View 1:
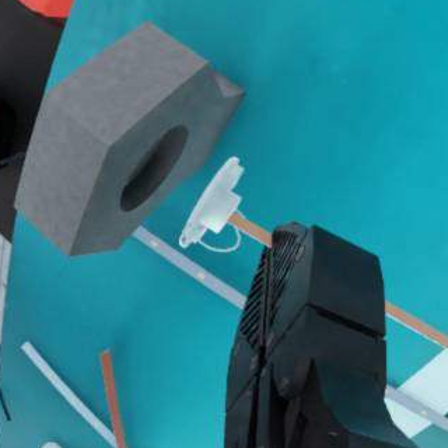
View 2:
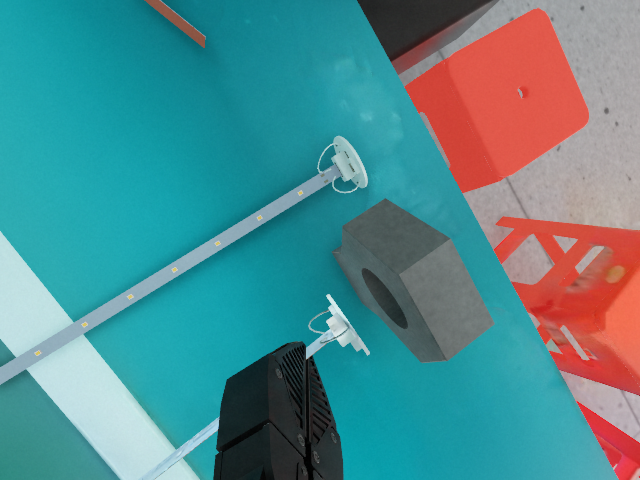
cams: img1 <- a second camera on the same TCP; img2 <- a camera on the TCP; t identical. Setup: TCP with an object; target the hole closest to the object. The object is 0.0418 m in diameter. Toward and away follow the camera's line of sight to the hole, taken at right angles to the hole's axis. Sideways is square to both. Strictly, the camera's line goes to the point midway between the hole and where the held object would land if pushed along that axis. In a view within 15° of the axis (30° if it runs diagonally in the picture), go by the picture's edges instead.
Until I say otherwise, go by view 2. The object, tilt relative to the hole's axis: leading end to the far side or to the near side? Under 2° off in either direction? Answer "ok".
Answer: near side

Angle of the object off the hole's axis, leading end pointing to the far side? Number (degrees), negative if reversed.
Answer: -5.6

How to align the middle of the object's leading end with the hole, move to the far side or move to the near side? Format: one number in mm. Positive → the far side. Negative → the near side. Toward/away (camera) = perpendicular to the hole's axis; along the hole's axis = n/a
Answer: -2.9

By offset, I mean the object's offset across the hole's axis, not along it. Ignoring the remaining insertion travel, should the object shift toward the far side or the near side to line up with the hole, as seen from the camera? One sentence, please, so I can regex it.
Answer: It should shift toward the near side.

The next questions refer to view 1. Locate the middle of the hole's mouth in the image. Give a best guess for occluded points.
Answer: (155, 169)

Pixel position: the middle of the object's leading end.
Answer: (206, 200)

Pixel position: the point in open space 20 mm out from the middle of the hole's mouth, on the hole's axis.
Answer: (192, 198)

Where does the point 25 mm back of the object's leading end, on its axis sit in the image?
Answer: (259, 233)

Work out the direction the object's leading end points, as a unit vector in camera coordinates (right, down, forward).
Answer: [-0.85, -0.52, -0.04]

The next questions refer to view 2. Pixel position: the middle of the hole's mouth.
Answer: (383, 298)

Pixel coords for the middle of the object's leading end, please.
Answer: (349, 322)

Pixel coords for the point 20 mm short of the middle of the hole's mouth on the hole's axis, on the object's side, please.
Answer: (356, 317)

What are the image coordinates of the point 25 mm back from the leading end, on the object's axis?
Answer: (314, 347)

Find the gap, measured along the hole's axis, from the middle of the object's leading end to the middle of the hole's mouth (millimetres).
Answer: 25.1

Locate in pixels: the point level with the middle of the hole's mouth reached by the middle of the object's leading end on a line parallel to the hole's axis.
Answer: (382, 298)

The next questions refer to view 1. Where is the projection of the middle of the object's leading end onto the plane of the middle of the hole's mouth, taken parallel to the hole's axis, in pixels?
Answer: (159, 164)
